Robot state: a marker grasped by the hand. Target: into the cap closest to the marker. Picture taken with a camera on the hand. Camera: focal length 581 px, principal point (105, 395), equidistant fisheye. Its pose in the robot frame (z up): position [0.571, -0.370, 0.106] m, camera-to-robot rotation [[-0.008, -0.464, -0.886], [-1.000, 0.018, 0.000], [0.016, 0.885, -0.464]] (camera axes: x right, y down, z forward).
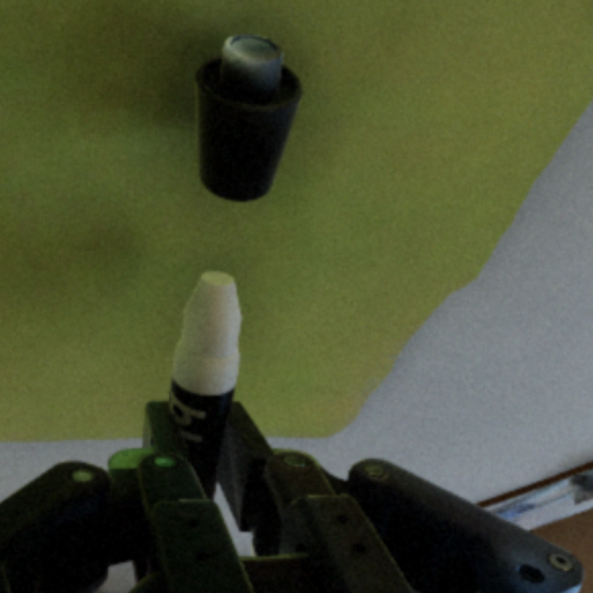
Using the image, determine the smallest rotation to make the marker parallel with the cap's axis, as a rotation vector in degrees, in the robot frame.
[1, -27, 5]

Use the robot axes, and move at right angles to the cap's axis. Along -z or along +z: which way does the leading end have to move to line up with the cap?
-z

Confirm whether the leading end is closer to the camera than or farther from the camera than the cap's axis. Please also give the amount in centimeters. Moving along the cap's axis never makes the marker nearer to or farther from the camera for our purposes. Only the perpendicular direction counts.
closer, 0.23 cm

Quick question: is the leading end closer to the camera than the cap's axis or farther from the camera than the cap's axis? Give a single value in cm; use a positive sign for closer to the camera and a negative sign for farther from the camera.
0.23

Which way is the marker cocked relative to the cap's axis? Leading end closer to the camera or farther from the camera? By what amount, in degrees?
farther, 28°

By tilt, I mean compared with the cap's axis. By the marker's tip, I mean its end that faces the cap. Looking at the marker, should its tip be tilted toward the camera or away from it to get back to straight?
toward

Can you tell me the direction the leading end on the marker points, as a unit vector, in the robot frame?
[0.89, -0.04, -0.45]
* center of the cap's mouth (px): (235, 175)
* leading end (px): (217, 278)
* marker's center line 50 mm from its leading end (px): (194, 438)
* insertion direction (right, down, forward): [-0.05, -0.45, -0.89]
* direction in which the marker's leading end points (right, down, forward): [0.03, -0.81, -0.59]
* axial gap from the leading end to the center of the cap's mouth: 3.11 cm
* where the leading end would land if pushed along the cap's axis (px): (233, 182)
